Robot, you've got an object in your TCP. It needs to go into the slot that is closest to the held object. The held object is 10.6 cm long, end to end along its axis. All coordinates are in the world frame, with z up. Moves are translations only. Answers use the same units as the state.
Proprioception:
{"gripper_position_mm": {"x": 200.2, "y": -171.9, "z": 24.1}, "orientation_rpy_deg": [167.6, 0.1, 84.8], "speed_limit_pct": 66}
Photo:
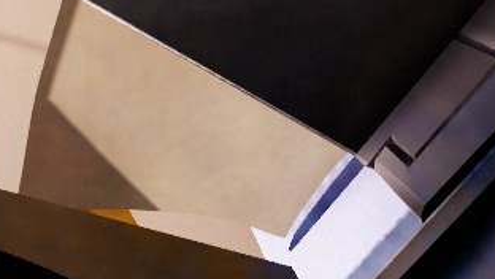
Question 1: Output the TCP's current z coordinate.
24.1 mm
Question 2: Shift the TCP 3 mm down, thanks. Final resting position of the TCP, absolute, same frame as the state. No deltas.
{"x": 200.2, "y": -171.9, "z": 21.1}
